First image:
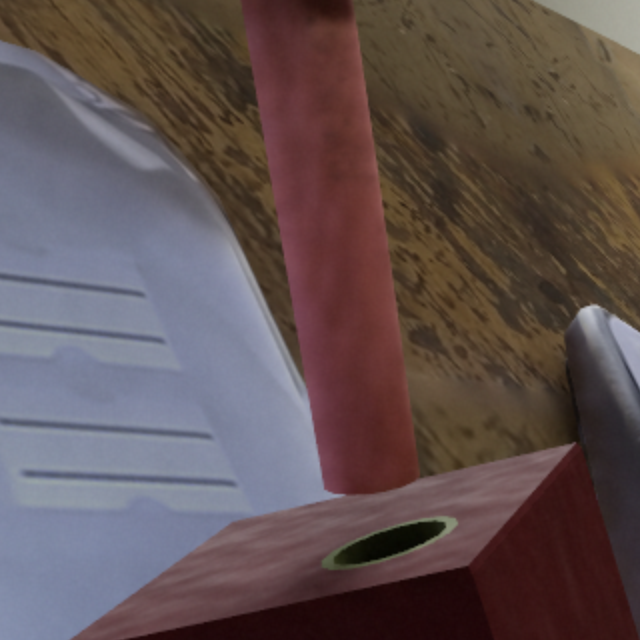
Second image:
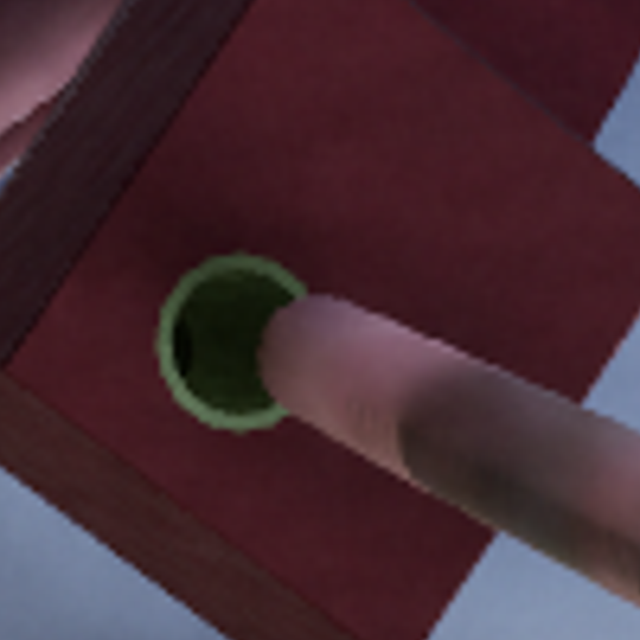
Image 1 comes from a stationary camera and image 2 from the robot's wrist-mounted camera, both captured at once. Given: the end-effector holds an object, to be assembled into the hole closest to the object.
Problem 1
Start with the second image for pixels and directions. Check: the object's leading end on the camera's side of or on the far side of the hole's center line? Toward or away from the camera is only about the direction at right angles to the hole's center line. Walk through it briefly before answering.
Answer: The second image: leading end at [311, 353], hole at [240, 342]
The first image: leading end at [374, 493], hole at [389, 542]
Let g be the gap along the axis, d the offset away from the second image's camera, and s the offset downward in the second image
s ≈ 0.9 mm
In the second image it looks 3.9 mm out along the axis: 0.36 g + 0.93 d = 3.9
In the first image it looks 3.6 mm out along the axis: 0.98 g + 0.21 d + 0.06 s = 3.6
Solving: g = 3.0 mm, d = 3.0 mm
Answer: Far side

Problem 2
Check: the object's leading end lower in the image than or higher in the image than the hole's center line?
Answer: Lower

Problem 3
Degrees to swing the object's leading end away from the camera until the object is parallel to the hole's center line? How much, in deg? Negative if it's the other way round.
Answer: -8

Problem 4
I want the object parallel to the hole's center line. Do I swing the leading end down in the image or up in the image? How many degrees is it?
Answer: 8° down
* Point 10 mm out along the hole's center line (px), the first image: [342, 405]
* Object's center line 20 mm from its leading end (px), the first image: [329, 206]
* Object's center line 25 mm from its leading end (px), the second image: [432, 413]
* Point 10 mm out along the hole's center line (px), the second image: [306, 337]
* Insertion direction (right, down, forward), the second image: [-0.31, -0.05, 0.95]
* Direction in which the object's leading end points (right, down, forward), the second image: [-0.19, -0.20, 0.96]
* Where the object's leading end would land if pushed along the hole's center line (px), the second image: [292, 355]
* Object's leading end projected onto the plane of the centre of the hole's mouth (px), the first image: [387, 532]

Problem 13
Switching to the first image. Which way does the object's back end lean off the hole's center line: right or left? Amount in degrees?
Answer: 10° right

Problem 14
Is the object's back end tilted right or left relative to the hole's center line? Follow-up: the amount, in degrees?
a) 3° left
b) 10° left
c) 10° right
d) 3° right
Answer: c
